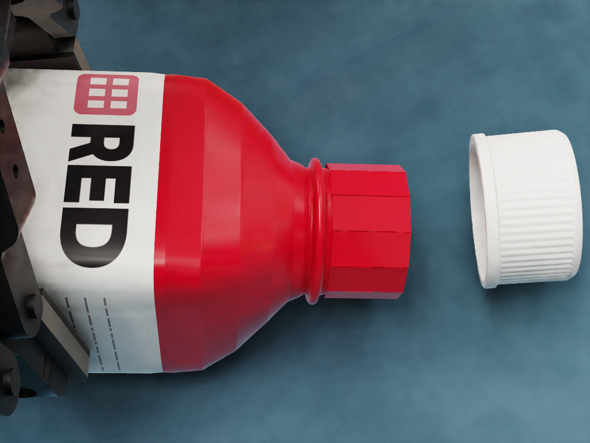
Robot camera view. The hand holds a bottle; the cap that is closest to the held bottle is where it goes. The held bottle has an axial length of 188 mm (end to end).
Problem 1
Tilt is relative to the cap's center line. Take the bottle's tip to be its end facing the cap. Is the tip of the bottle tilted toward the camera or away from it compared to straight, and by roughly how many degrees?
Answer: Away from the camera, 10°
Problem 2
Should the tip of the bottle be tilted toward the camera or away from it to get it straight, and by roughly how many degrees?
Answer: Toward the camera, 10°
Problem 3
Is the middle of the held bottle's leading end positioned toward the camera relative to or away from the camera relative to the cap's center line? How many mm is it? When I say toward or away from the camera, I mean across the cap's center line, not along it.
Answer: Hard to tell from this view: somewhere between 6.0 mm toward and 6.0 mm away. I'd look again from closer, or from another side.
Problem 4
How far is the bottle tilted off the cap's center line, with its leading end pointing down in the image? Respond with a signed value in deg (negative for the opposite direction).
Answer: 6
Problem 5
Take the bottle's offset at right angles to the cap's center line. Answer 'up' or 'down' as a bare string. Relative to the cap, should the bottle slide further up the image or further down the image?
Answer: up
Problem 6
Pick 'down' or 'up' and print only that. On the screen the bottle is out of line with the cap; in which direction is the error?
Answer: down
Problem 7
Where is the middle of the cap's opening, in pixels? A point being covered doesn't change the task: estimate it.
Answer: [477, 211]
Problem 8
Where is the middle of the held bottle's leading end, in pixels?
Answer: [398, 232]
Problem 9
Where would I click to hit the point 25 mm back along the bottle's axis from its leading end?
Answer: [298, 230]
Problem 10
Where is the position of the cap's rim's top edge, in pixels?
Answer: [471, 141]
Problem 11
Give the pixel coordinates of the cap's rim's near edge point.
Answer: [484, 210]
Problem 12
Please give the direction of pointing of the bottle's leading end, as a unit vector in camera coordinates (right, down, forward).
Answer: [1.00, 0.02, 0.07]
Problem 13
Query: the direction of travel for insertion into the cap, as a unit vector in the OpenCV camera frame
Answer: [0.99, -0.08, -0.09]
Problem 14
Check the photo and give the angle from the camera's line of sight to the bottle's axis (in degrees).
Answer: 80
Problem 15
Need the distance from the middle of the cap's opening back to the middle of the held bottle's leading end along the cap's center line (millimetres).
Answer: 20.0
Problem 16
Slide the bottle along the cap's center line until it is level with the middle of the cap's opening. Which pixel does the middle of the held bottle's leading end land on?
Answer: [479, 225]
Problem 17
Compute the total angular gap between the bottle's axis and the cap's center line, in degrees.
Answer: 11
